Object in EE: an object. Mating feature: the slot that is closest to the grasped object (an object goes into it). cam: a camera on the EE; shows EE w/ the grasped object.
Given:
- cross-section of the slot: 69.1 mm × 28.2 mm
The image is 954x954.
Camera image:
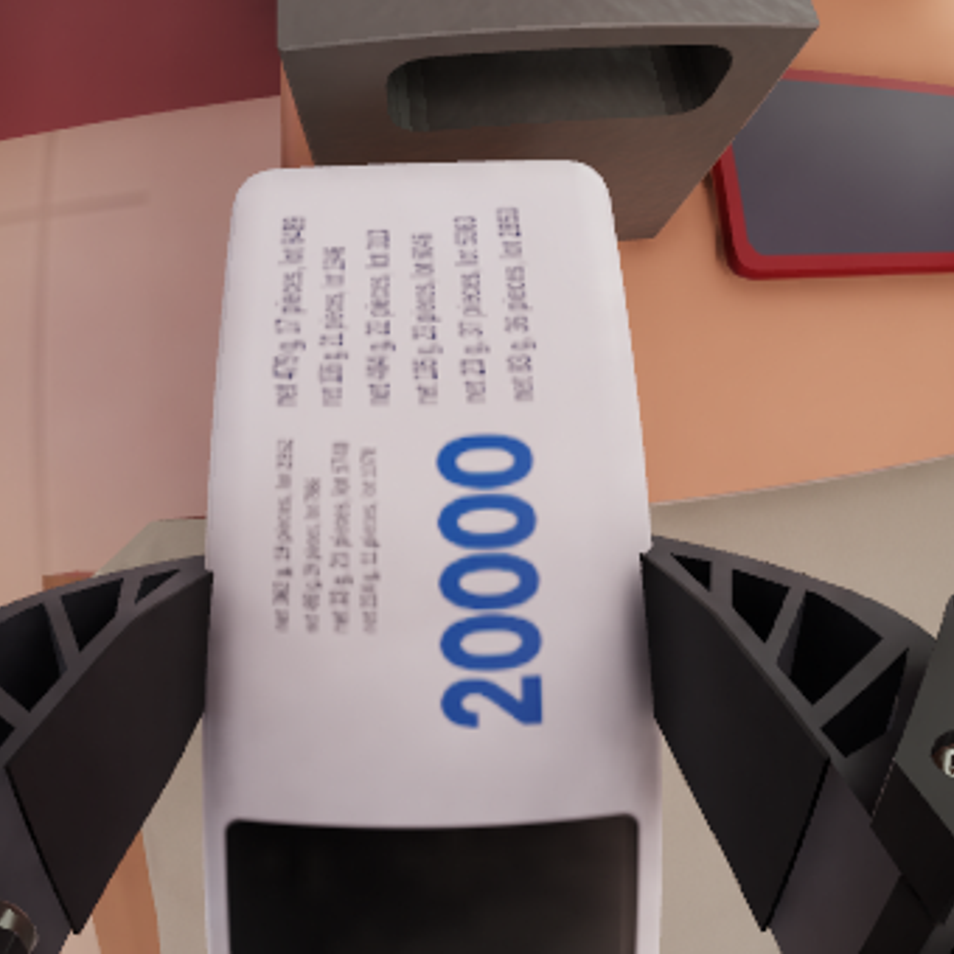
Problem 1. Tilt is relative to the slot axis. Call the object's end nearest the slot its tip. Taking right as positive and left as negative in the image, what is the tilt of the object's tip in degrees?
3°
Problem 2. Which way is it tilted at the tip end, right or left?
right
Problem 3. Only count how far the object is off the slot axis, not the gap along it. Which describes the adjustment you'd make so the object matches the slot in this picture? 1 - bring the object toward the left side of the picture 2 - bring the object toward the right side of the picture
2
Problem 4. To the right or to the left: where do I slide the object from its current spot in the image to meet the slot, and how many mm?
To the right, 30 mm
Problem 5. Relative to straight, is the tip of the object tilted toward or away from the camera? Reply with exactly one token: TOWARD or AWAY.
AWAY
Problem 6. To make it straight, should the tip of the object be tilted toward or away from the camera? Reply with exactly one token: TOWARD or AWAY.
TOWARD
